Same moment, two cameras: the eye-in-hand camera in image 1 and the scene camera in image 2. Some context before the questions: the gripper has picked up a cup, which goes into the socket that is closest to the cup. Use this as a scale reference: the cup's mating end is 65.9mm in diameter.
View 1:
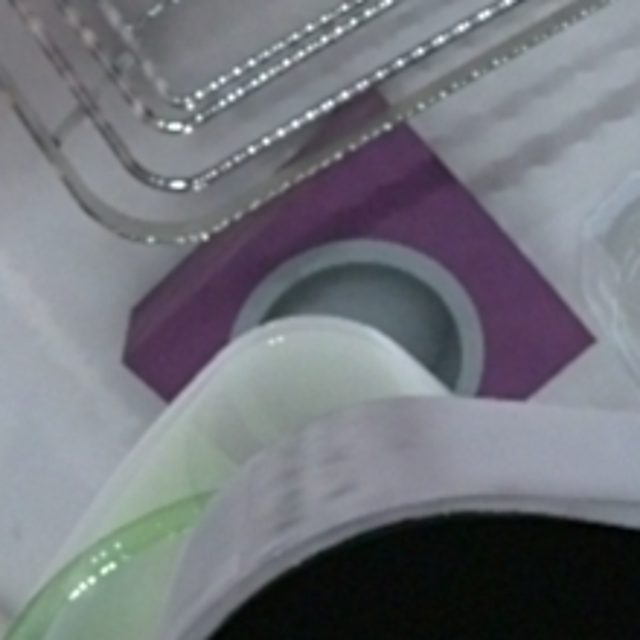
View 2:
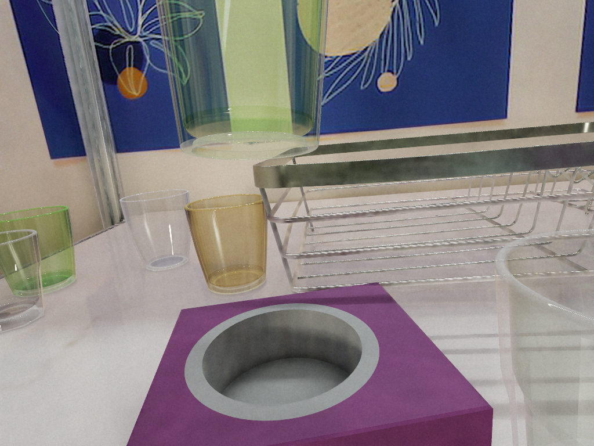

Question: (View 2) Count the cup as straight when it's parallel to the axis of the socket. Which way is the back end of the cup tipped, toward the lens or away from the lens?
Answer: Away from the lens

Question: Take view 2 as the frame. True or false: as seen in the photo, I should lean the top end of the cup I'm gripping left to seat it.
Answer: True

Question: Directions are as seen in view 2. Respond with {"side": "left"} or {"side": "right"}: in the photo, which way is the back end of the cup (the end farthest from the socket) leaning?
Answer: {"side": "right"}

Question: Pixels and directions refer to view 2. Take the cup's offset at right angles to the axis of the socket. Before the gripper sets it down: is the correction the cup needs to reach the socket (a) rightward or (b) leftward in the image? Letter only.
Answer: a

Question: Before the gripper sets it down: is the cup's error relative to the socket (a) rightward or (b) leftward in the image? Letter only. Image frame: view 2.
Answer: b

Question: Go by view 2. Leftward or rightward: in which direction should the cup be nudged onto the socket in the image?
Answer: Rightward

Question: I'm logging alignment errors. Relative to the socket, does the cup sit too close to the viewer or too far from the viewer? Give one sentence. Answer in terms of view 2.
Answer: It sits too far from the viewer.

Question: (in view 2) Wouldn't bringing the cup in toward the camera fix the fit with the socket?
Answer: Yes
